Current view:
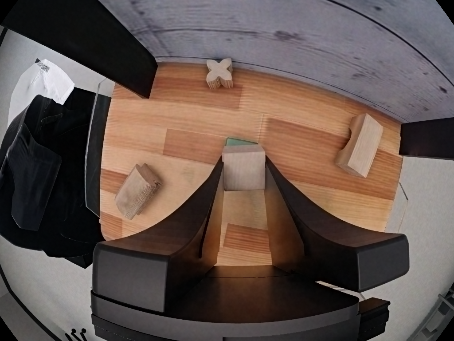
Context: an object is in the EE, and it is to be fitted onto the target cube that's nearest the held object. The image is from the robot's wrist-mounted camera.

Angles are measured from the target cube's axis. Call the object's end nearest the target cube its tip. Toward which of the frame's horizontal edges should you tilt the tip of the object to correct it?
Toward the bottom edge
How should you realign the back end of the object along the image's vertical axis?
Tilt it up
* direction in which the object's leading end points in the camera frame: [0.04, -0.31, 0.95]
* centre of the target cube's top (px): (239, 156)
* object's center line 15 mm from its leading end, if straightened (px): (243, 163)
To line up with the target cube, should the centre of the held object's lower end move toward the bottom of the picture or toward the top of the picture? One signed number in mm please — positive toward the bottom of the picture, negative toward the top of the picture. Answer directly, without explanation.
-4
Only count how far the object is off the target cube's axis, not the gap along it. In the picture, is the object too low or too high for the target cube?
It's too low in the picture.
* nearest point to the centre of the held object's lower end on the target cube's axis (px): (239, 156)
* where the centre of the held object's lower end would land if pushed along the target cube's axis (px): (242, 161)
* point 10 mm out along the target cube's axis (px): (239, 156)
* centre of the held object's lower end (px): (242, 161)
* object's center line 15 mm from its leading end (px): (243, 167)
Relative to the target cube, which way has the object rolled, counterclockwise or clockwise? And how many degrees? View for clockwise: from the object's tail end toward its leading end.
13° counterclockwise
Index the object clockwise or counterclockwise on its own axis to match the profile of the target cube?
clockwise
